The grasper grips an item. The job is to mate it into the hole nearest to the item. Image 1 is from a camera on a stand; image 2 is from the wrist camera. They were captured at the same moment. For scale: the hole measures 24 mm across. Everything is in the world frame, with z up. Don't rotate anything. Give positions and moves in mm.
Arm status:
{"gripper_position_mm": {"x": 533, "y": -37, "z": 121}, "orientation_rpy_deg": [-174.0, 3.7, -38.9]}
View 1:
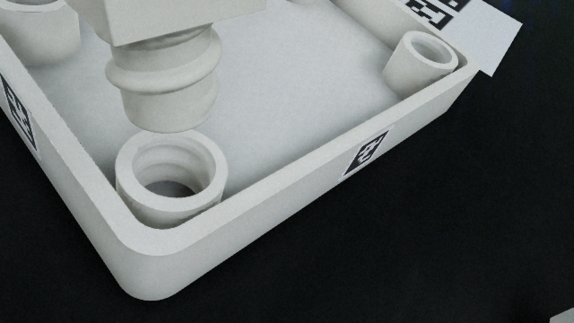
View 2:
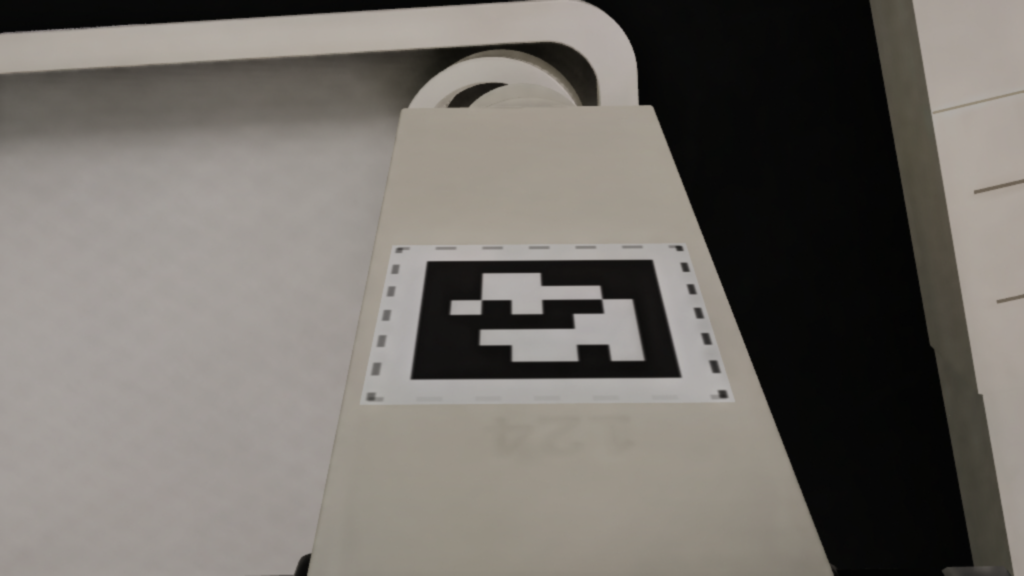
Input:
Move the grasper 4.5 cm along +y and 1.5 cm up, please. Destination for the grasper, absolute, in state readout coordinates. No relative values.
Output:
{"x": 533, "y": 8, "z": 136}
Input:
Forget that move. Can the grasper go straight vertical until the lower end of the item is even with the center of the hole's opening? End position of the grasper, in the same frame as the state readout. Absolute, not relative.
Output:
{"x": 533, "y": -37, "z": 90}
